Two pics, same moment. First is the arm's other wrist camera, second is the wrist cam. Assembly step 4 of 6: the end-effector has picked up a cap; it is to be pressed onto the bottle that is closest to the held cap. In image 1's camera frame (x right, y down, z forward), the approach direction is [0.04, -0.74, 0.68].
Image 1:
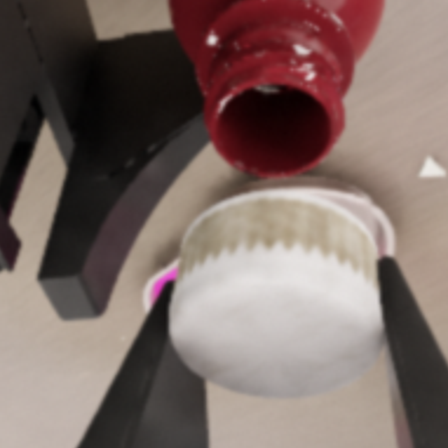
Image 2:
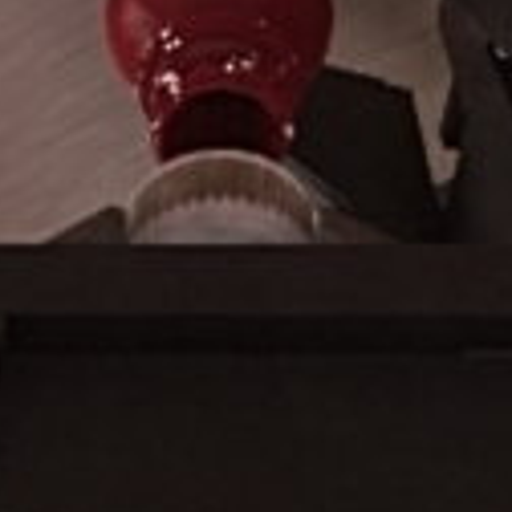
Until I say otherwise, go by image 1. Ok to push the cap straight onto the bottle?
Not yet. Swing the cap's back end 5° away from the viewer, pivoting on its leading end. Move the cap 1.1 mm to the left and 2.5 mm toward the viewer. Then push it straight on.
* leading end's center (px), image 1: (278, 263)
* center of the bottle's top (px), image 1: (273, 133)
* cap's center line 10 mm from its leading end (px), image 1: (276, 316)
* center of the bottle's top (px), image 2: (221, 141)
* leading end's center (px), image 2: (219, 229)
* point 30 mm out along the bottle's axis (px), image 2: (222, 253)
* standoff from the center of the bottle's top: 27.9 mm
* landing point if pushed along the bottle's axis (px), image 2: (218, 128)
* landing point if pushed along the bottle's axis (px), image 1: (279, 143)
